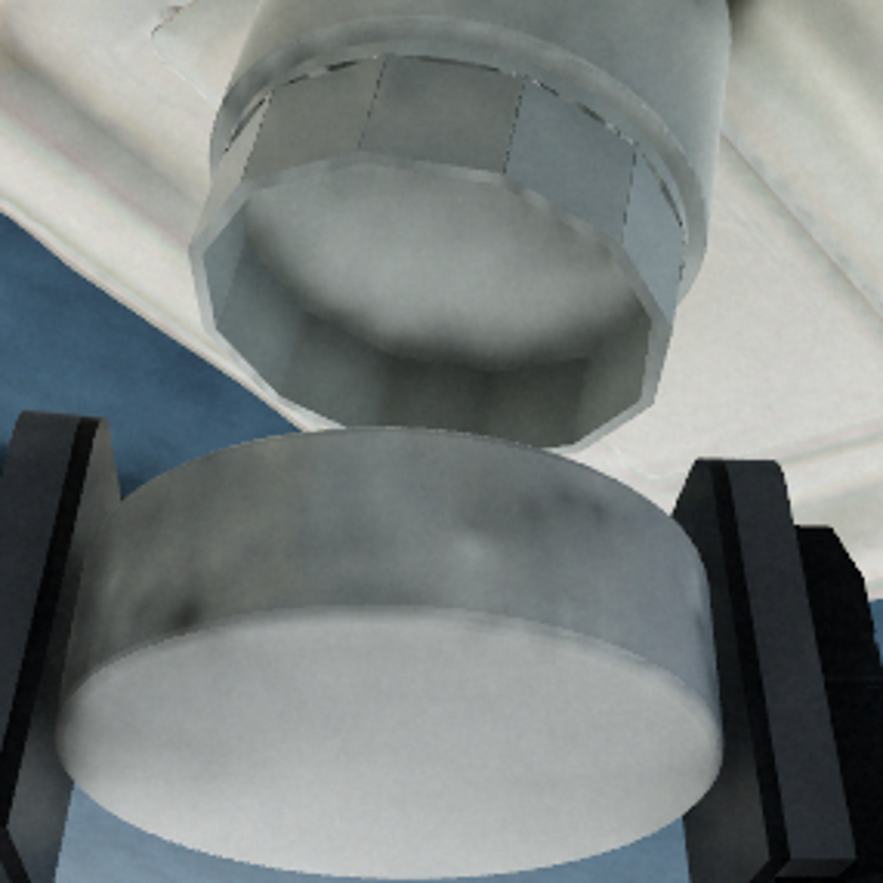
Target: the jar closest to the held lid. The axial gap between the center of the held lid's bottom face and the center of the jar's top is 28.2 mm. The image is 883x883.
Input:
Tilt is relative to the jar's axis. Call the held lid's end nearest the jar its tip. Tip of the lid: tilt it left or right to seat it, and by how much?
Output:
Right by 9°

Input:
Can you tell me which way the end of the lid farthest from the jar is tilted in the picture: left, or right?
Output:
Right

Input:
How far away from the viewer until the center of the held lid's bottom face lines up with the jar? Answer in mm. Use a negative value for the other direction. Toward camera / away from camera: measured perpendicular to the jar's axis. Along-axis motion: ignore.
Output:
-1.6

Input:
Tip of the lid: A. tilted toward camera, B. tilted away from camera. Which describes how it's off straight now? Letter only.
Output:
B
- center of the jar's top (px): [426, 330]
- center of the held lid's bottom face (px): [397, 600]
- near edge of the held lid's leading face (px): [438, 424]
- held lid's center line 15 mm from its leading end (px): [391, 762]
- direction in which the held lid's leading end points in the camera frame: [0.01, -0.82, 0.57]
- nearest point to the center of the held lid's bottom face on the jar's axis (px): [366, 585]
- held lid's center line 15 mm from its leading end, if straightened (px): [362, 762]
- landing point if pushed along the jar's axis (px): [454, 347]
